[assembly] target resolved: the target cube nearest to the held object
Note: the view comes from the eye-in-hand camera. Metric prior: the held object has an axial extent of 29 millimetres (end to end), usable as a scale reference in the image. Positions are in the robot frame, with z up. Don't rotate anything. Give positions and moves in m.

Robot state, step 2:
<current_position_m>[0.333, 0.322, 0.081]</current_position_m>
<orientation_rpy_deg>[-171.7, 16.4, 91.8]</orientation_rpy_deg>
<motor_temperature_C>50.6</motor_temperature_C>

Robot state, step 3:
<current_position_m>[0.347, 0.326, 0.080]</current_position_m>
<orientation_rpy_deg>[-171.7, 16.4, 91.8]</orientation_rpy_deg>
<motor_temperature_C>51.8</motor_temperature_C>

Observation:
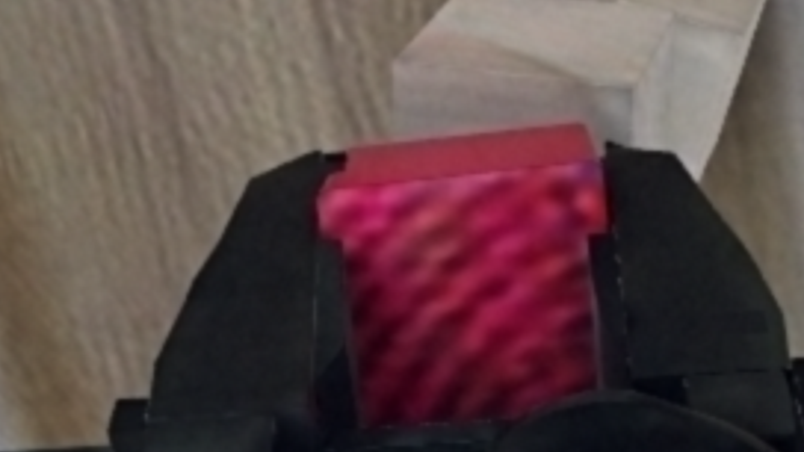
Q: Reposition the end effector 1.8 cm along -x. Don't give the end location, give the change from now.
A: [-0.018, 0.000, 0.000]
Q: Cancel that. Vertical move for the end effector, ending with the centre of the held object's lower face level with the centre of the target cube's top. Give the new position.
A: [0.347, 0.326, 0.067]
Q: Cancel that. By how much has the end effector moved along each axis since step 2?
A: [0.014, 0.004, -0.001]
